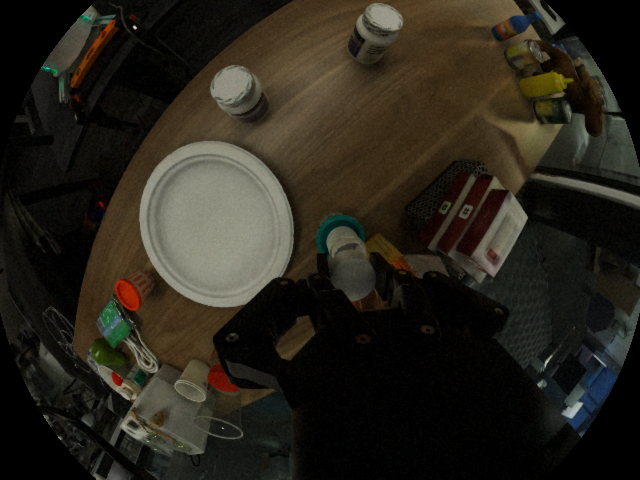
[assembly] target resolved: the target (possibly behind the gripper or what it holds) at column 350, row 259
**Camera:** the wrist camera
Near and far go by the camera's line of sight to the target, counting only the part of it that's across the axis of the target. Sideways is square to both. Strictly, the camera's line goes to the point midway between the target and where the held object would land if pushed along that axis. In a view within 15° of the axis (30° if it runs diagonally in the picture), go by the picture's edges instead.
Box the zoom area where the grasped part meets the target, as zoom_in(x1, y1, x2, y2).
zoom_in(280, 210, 380, 310)
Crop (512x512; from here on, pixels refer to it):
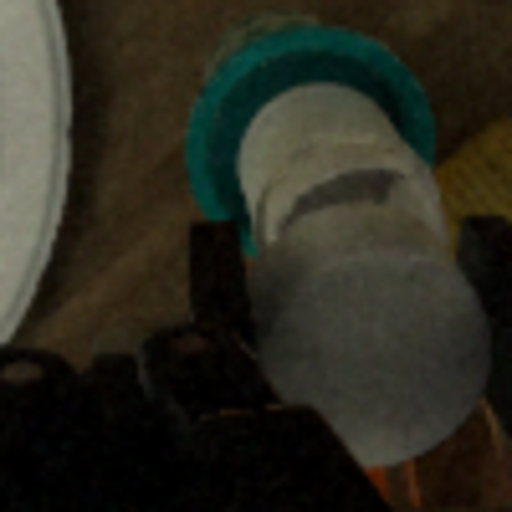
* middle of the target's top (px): (361, 251)
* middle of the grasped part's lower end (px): (352, 306)
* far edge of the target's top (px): (395, 323)
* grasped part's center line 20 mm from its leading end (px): (378, 369)
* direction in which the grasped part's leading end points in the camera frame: [-0.06, -0.30, 0.95]
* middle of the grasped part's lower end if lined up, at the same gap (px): (387, 302)
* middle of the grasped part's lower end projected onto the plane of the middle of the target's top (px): (329, 254)
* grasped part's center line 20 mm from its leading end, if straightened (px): (380, 370)
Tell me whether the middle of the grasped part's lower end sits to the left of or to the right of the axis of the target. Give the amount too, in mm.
left, 5.0 mm
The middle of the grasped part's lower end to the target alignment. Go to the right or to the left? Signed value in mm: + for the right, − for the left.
+5.0
